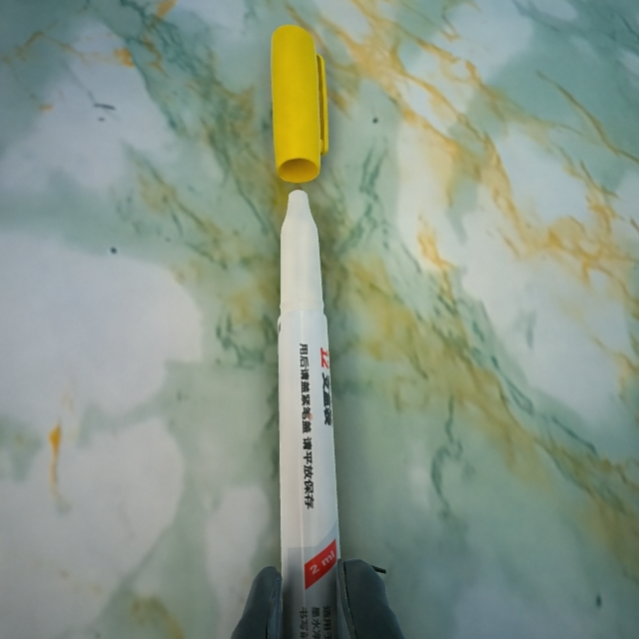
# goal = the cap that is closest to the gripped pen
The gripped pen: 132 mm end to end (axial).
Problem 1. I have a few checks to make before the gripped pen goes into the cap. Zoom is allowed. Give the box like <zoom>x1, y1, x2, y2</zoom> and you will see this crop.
<zoom>130, 70, 390, 330</zoom>
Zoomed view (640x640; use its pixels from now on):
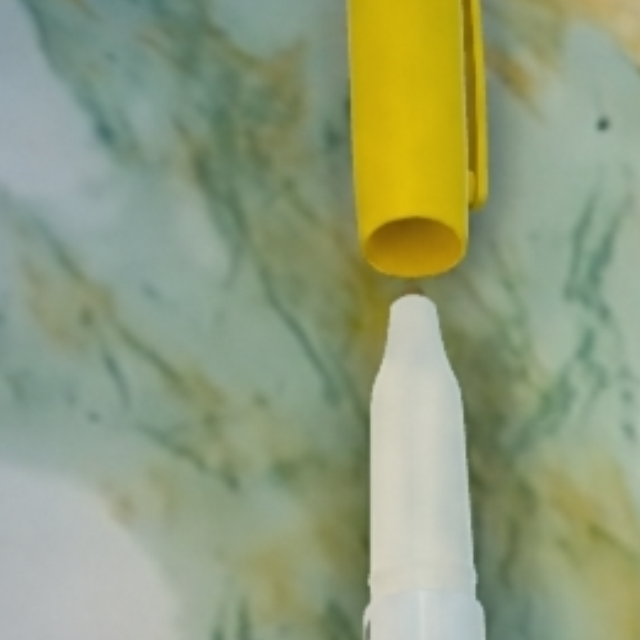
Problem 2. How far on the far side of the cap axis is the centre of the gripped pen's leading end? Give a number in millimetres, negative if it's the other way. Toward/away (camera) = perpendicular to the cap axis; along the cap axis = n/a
-6.1
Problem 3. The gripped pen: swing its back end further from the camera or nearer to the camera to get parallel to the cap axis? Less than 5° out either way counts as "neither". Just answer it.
neither
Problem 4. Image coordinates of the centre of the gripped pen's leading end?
[412, 285]
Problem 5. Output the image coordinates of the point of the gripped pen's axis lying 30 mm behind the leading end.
[422, 582]
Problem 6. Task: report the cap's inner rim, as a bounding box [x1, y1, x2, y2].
[366, 218, 461, 276]
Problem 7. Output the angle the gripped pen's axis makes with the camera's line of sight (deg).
54.4°
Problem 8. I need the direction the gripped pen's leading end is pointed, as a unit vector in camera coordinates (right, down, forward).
[-0.04, -0.92, 0.38]
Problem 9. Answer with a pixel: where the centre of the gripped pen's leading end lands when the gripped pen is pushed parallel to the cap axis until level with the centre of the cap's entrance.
[409, 209]
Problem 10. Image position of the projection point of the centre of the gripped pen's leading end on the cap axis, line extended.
[416, 322]
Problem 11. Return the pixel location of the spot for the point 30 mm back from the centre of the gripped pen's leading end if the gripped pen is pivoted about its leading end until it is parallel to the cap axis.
[423, 584]
